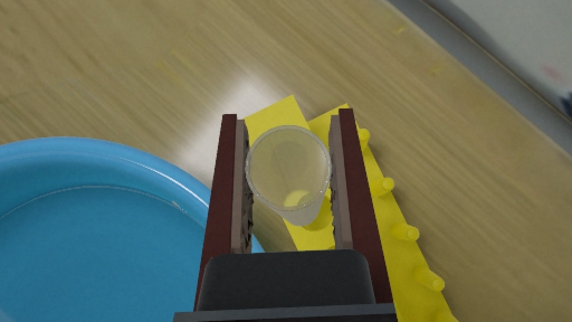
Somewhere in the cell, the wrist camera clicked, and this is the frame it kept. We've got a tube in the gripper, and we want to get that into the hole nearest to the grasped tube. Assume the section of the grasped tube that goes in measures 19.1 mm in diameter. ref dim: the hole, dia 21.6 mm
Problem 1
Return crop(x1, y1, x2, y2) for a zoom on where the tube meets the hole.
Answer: crop(240, 120, 370, 250)
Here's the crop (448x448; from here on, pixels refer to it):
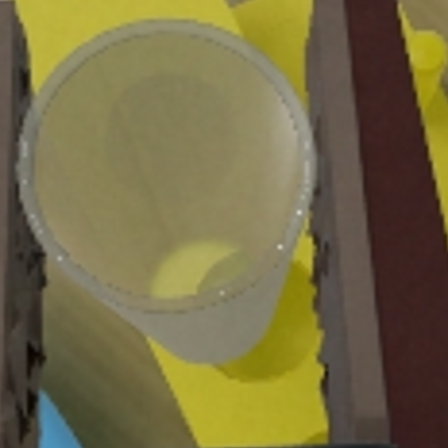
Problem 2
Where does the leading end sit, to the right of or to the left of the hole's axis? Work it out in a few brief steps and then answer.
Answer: Leading end at (209, 302), hole at (258, 315)
Gap along the axis ≈ 15.3 mm
Pushed straight in, it lands at (211, 302)
Its miss has a component of 46.7 px to the left
Scale that way ≈ 6.29 px/mm
Offset = 46.7 / 6.29 = 7.4 mm
=> left
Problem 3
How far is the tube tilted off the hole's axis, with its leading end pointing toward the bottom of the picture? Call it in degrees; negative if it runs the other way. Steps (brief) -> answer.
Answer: Leading end at (209, 302)
50 mm back along its center line: (203, 285)
If it were straight, that would be at (199, 301)
The difference has a component of 16.2 px toward the top of the picture
At about 7.6 px/mm, that's 16.2 / 7.6 = 2.1 mm
Its tail end leans asin(2.1 / 50) = 2° that way, so its leading end points toward the bottom of the picture
=> 2
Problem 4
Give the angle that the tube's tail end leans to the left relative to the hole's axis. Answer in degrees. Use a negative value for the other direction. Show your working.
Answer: Leading end at (209, 302)
50 mm back along its center line: (203, 285)
If it were straight, that would be at (199, 301)
The difference has a component of 4.4 px to the right
At about 7.65 px/mm, that's 4.4 / 7.65 = 0.6 mm
Its tail end leans asin(0.6 / 50) = 1° that way, so its leading end points to the left
=> -1
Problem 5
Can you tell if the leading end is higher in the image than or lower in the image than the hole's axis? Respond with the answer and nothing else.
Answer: higher
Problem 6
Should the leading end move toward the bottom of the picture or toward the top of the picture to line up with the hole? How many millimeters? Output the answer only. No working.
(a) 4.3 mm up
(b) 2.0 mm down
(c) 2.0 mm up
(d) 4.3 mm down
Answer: b
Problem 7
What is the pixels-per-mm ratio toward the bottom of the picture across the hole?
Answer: 6.3
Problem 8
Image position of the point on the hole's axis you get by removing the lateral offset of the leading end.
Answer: (257, 316)
